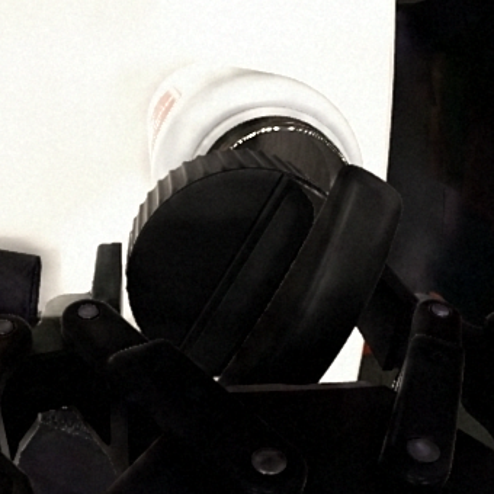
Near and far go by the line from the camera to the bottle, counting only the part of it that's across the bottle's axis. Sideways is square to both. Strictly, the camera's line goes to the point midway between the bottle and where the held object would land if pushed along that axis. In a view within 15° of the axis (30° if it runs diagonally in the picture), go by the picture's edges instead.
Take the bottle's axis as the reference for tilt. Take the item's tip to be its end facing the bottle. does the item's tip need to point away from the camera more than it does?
yes
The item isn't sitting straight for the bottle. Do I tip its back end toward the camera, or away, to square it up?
Toward
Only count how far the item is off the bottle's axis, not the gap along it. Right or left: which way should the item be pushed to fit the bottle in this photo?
It should be pushed to the right.
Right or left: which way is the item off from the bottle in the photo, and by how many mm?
Left, 22 mm
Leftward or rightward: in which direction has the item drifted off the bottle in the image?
Leftward
